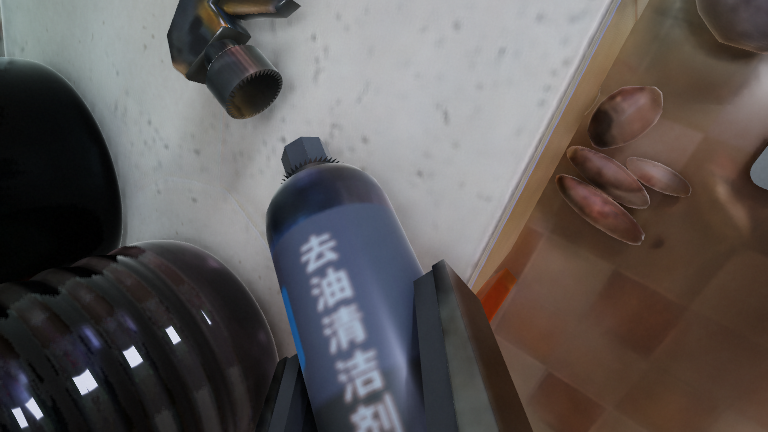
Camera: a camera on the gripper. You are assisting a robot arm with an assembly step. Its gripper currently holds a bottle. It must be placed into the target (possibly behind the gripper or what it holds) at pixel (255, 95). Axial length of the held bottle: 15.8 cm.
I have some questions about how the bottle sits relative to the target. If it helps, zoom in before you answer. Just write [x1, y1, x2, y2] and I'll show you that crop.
[200, 40, 460, 300]
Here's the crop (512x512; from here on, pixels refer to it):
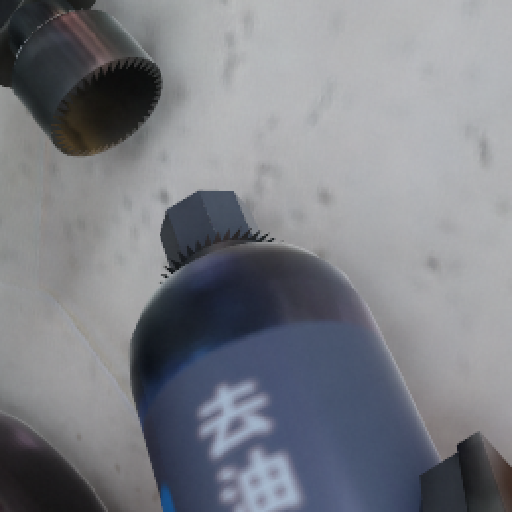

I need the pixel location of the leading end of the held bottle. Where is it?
(205, 223)

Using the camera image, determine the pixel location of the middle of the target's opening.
(109, 109)

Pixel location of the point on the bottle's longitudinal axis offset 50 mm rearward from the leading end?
(274, 408)

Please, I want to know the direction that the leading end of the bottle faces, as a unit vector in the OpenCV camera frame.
[-0.36, -0.79, 0.50]

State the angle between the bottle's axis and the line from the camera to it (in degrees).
48°

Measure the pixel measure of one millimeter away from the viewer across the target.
2.5

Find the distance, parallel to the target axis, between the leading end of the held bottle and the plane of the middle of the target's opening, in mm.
36 mm

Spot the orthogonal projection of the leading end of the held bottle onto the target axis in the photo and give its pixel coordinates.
(205, 223)

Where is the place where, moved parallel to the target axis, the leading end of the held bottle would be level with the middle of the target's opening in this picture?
(110, 108)

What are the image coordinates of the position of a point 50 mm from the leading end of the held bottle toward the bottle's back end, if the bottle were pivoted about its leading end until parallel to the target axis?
(348, 393)

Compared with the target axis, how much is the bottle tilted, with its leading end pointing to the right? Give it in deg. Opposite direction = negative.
+15

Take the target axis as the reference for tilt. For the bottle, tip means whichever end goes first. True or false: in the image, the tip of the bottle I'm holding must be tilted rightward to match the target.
False

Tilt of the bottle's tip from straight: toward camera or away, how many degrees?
Away, 21°
